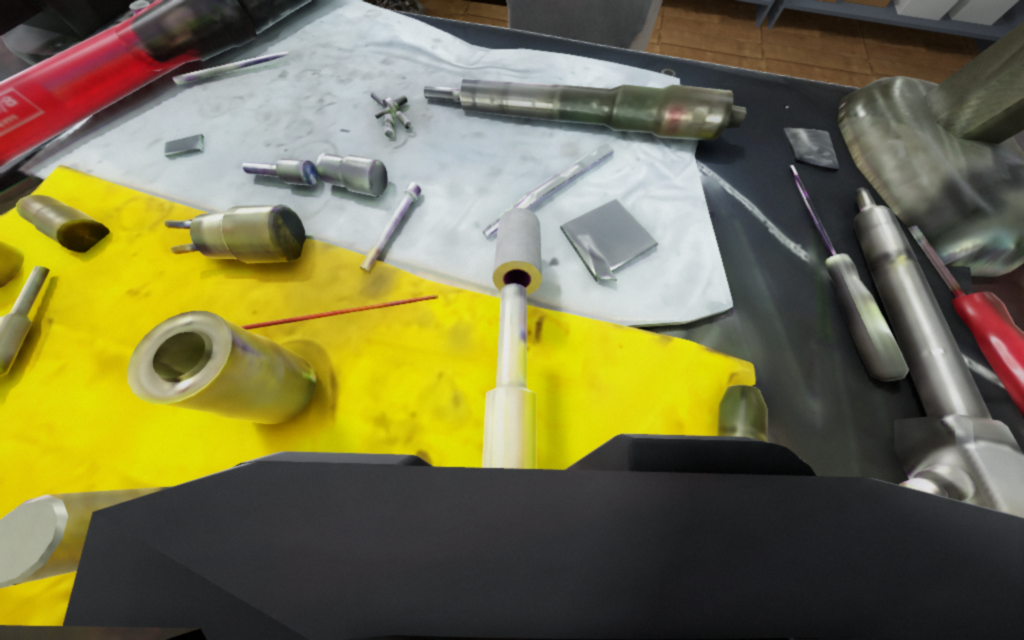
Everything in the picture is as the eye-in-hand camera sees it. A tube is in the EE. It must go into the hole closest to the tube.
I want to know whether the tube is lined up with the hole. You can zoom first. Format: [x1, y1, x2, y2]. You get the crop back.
[410, 220, 580, 390]
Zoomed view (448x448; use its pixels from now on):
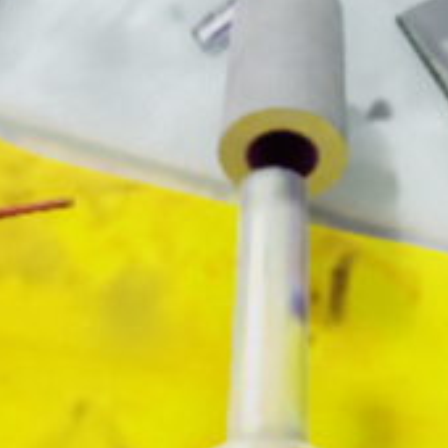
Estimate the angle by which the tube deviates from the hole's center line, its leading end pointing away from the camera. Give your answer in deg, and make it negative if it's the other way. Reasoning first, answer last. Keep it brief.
Leading end at (274, 181)
30 mm back along its center line: (268, 377)
If it were straight, that would be at (266, 349)
The difference has a component of 36.7 px farther from the camera
At about 4.21 px/mm, that's 36.7 / 4.21 = 8.7 mm
Its rear end leans asin(8.7 / 30) = 17° that way, so its leading end points closer to the camera
Answer: -17
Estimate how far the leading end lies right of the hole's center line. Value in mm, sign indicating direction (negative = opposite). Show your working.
Leading end at (274, 181), hole at (282, 157)
Gap along the axis ≈ 10.7 mm
Pushed straight in, it lands at (276, 133)
Its miss has a component of 6.7 px left
Scale that way ≈ 6.28 px/mm
Offset = 6.7 / 6.28 = 1.1 mm
Answer: -1.1
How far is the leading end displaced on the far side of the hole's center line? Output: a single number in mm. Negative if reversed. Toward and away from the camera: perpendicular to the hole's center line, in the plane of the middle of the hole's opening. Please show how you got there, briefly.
Leading end at (274, 181), hole at (282, 157)
Gap along the axis ≈ 10.7 mm
Pushed straight in, it lands at (276, 133)
Its miss has a component of 23.3 px closer to the camera
Scale that way ≈ 4.69 px/mm
Offset = 23.3 / 4.69 = 5.0 mm
Answer: -5.0
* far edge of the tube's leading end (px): (273, 197)
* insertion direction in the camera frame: [0.04, -0.77, 0.64]
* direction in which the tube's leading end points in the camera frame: [0.03, -0.92, 0.39]
